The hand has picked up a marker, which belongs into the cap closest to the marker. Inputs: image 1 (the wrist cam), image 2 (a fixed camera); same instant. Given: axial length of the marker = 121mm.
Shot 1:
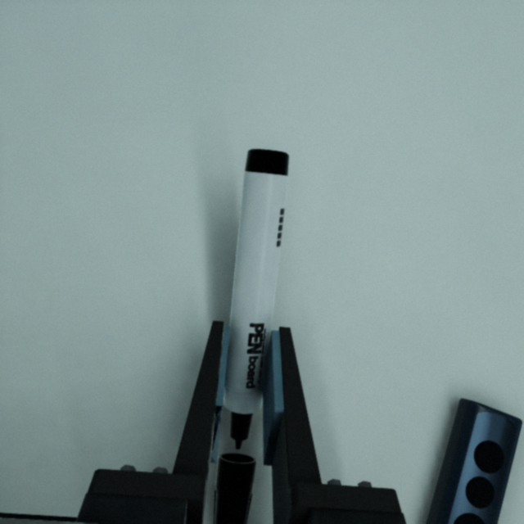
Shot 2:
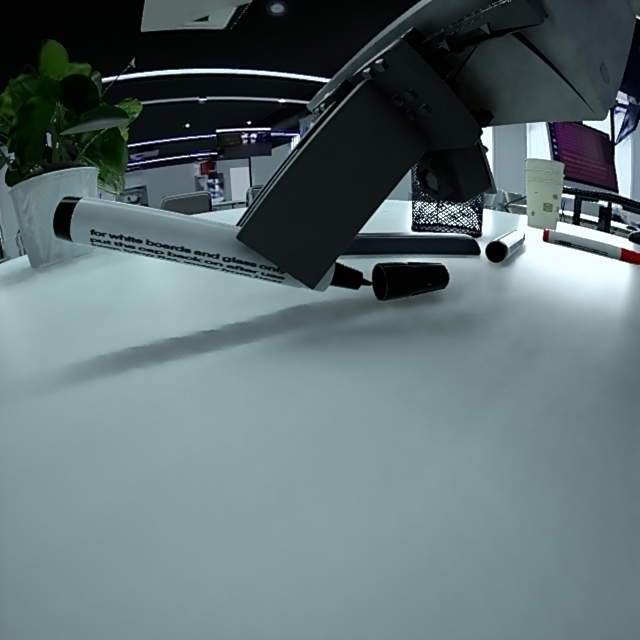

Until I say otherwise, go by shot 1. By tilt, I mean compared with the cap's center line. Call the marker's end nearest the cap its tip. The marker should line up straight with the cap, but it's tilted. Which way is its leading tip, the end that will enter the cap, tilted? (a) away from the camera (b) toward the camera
a

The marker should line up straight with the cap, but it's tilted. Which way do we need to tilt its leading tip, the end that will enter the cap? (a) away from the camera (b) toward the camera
b
